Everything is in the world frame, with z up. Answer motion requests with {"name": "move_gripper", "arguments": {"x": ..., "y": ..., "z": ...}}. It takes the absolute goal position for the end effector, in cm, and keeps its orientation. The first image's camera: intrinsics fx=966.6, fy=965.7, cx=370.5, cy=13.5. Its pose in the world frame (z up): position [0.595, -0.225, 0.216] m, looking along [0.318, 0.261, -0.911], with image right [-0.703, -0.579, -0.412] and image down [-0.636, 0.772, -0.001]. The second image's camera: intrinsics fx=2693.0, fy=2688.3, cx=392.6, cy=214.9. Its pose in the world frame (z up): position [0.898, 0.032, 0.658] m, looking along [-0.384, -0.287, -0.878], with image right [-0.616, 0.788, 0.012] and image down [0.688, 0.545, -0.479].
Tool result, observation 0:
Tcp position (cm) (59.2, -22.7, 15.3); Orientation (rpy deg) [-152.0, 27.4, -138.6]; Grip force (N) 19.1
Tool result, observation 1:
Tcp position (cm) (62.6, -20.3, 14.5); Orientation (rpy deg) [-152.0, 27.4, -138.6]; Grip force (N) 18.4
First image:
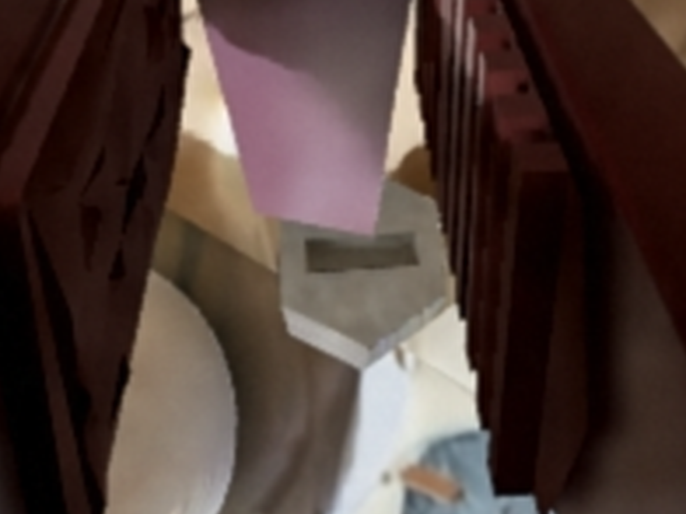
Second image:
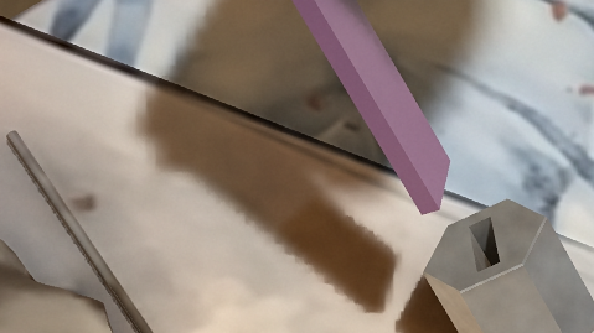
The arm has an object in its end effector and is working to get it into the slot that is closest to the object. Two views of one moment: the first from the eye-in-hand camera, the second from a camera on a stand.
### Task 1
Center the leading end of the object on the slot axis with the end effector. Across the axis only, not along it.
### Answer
{"name": "move_gripper", "arguments": {"x": 62.0, "y": -20.7, "z": 14.2}}
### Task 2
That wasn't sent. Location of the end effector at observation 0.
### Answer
(59.2, -22.7, 15.3)
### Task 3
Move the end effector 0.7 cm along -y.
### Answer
{"name": "move_gripper", "arguments": {"x": 62.6, "y": -21.0, "z": 14.5}}
